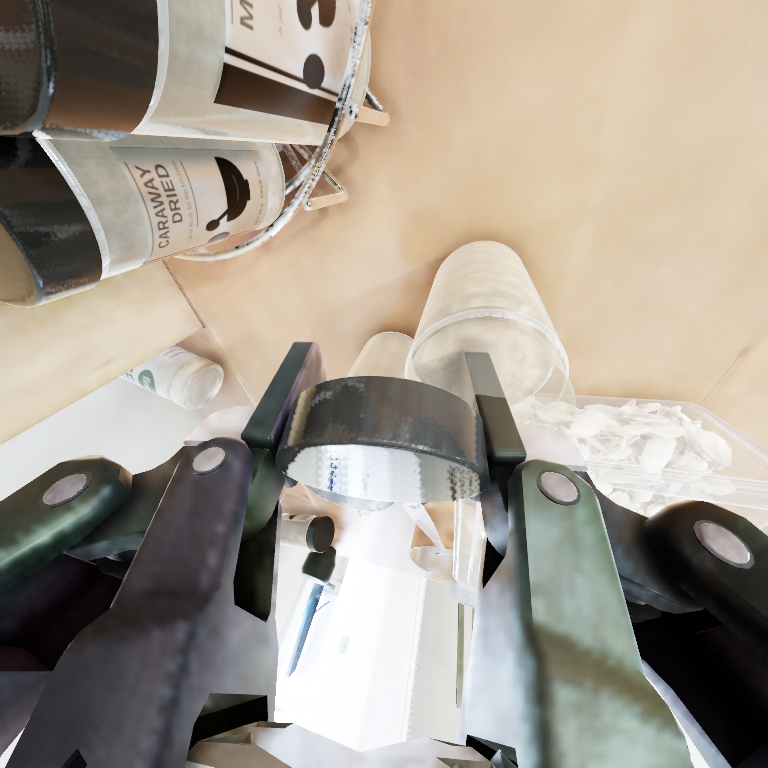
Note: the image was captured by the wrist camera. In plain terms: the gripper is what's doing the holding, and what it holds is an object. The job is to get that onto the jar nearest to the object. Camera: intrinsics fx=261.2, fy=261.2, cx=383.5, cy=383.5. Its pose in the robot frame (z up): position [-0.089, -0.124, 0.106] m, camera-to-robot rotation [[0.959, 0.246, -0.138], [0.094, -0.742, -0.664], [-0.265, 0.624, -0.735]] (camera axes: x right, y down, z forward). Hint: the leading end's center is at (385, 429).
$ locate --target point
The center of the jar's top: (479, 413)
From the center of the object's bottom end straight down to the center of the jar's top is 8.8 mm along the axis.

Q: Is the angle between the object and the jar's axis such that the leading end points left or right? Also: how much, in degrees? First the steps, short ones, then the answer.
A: Leading end at (385, 429)
10 mm back along its center line: (381, 470)
If it were straight, that would be at (373, 464)
The difference has a component of 7.3 px right
At about 4.54 px/mm, that's 7.3 / 4.54 = 1.6 mm
Its rear end leans asin(1.6 / 10) = 9° that way, so its leading end points left
Answer: Left, 9°
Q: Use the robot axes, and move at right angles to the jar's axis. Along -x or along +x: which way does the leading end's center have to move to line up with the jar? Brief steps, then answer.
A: Move right ≈ 21.4 mm, along [0.99, 0.10, 0.00]
Move farther from the camera ≈ -2.3 mm, along [0.10, -0.99, 0.00]
x: 21.4 × 0.99 + -2.3 × 0.1 = 21.0 mm
Answer: +x
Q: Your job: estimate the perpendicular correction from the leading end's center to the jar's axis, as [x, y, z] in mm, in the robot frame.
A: [21.1, 4.5, 0.0]
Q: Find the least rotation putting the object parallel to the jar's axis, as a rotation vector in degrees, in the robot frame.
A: [-15, -11, 0]
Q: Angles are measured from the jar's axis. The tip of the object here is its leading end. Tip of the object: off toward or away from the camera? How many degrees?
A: Toward, 16°
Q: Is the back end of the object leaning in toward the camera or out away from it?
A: away
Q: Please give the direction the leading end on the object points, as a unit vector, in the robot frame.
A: [-0.19, 0.25, -0.95]
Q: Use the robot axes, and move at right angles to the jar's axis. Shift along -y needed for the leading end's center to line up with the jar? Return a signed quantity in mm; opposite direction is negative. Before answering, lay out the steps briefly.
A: Move right ≈ 21.4 mm, along [0.99, 0.10, 0.00]
Move farther from the camera ≈ -2.3 mm, along [0.10, -0.99, 0.00]
y: 21.4 × 0.1 + -2.3 × -0.99 = 4.4 mm
Answer: -4.4
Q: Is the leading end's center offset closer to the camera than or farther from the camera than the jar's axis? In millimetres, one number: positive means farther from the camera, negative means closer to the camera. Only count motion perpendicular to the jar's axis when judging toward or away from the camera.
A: 2.3
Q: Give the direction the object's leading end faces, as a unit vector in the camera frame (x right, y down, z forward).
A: [0.10, -0.83, 0.56]
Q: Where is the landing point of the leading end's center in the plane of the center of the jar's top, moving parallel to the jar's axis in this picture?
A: (394, 404)
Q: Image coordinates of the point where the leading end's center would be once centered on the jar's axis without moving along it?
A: (479, 442)
